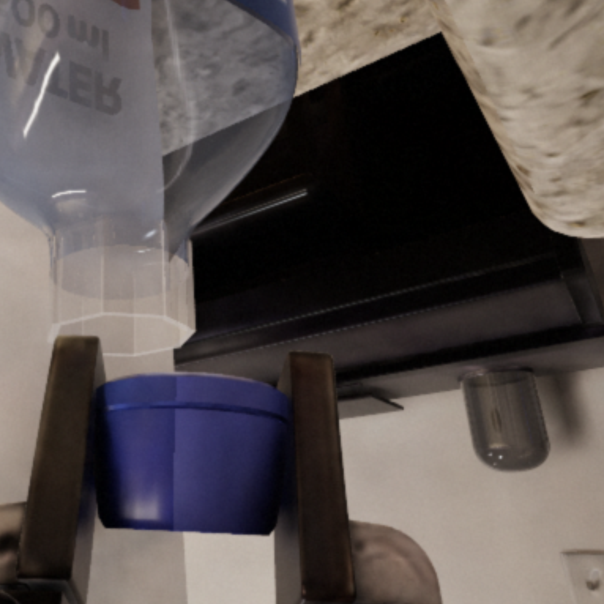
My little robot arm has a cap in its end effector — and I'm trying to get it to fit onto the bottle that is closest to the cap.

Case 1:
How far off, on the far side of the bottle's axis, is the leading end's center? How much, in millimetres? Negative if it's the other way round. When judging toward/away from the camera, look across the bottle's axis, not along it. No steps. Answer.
-3.1
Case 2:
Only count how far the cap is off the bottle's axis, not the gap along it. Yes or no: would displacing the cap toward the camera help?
No
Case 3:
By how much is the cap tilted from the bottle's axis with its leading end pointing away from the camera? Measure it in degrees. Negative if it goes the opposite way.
-1
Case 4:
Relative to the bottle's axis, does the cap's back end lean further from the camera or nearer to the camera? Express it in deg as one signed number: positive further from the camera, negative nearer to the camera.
1
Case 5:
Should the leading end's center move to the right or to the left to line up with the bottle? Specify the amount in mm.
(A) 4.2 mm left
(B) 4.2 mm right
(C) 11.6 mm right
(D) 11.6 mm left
D
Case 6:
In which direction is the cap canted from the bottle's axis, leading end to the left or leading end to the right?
Right
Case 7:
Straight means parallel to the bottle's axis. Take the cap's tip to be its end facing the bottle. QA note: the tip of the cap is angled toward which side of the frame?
Right
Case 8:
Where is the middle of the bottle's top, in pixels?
[121, 336]
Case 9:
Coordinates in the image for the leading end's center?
[191, 392]
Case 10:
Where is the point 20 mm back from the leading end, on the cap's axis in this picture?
[186, 521]
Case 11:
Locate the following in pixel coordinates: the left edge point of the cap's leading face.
[95, 388]
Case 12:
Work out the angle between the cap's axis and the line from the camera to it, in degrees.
78°
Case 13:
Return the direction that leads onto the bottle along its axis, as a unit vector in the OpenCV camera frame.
[-0.04, -0.94, 0.35]
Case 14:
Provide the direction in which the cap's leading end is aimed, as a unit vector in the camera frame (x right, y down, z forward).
[0.05, -0.94, 0.34]
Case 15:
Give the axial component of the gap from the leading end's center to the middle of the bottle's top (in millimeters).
11.0 mm
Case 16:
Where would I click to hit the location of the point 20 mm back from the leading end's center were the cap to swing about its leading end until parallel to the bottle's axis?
[197, 521]
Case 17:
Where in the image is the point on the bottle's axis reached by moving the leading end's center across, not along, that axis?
[121, 399]
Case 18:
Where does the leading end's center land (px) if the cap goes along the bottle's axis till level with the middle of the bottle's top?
[188, 329]
